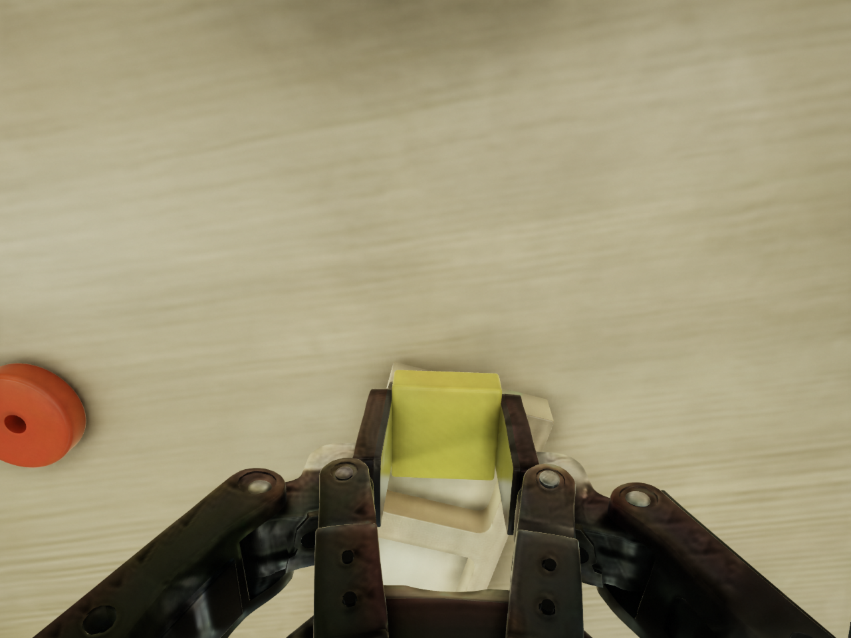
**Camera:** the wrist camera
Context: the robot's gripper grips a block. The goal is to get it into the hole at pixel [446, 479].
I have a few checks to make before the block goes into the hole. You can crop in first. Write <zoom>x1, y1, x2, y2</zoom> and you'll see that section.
<zoom>180, 118, 700, 638</zoom>
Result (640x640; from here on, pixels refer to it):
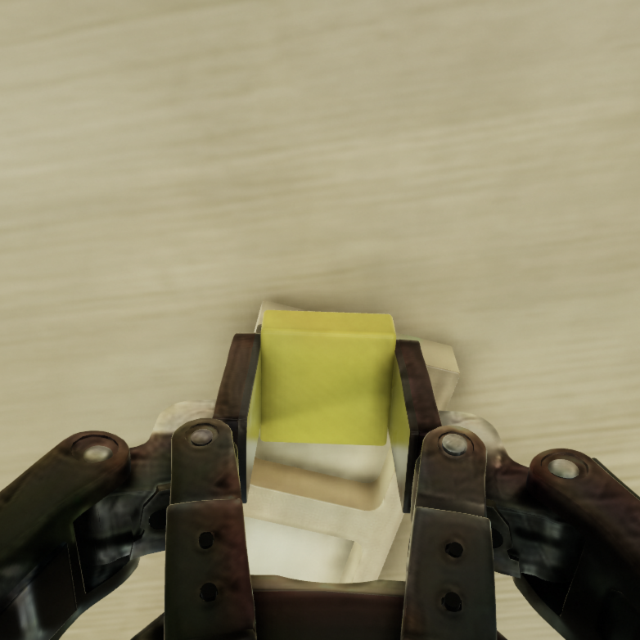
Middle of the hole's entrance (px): [328, 444]
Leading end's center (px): [325, 366]
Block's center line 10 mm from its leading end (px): [325, 388]
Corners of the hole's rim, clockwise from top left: [273, 367], [420, 403], [377, 514], [241, 483]
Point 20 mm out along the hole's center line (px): [328, 496]
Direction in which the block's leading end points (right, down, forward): [0.02, -0.38, 0.92]
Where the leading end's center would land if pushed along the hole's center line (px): [325, 359]
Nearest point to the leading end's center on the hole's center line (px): [328, 452]
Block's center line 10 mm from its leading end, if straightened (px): [325, 388]
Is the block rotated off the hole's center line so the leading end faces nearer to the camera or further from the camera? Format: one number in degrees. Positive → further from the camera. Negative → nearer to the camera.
0
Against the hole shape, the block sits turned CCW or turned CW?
CCW
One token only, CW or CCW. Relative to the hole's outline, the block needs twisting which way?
CW
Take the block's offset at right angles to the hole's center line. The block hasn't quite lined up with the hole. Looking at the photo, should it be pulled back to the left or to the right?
It should be pulled back to the right.
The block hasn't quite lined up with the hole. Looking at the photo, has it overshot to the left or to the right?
It has overshot to the left.
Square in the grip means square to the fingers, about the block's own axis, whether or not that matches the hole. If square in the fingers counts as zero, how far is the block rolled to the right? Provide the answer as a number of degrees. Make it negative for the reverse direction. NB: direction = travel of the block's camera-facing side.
+1
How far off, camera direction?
26.7 mm too close to the camera.
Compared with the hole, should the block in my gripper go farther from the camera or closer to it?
It should go farther from the camera.
